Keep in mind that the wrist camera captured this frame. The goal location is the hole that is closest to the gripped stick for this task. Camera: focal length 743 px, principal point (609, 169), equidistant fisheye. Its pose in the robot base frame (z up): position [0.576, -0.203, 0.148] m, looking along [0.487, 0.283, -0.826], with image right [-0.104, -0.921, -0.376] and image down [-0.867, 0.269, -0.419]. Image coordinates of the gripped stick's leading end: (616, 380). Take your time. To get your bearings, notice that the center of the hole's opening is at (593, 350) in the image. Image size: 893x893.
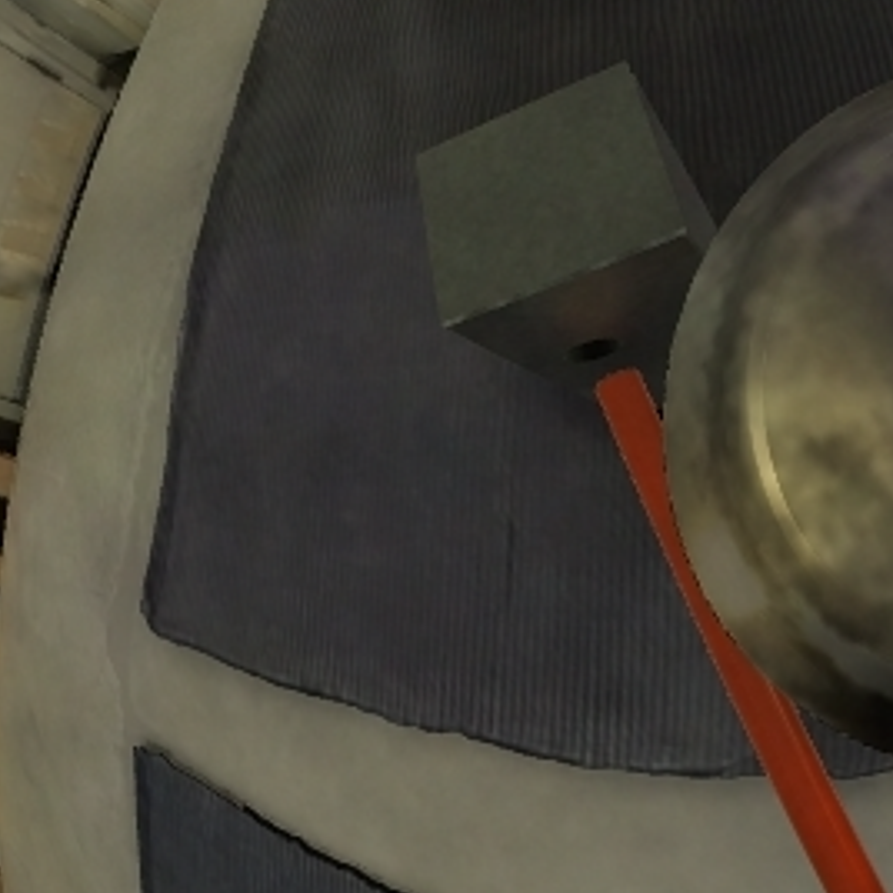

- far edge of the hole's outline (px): (596, 359)
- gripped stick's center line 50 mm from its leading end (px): (737, 649)
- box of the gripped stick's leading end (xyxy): [594, 368, 638, 391]
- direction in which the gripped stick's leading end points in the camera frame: [-0.37, -0.74, 0.57]
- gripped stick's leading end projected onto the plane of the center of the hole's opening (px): (607, 346)
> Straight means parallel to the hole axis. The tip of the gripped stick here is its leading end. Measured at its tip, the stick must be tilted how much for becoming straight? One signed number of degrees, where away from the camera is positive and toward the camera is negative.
-3.8°
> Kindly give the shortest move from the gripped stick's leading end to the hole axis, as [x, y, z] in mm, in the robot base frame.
[-0.4, 2.3, 0.9]
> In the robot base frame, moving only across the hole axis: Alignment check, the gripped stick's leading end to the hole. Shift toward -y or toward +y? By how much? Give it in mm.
+y, 2.3 mm
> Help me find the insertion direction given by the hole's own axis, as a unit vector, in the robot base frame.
[0.99, 0.16, 0.00]
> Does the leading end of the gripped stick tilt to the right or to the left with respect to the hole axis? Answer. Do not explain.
left
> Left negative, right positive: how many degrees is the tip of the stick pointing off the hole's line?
-7.1°
